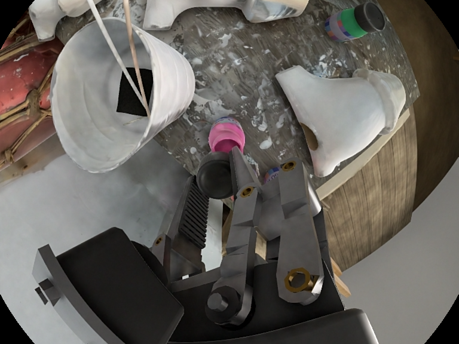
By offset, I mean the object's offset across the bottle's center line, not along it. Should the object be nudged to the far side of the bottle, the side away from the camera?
No
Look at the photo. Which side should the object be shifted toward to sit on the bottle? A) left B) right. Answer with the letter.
B
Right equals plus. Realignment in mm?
6.9 mm
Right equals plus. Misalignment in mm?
-6.9 mm
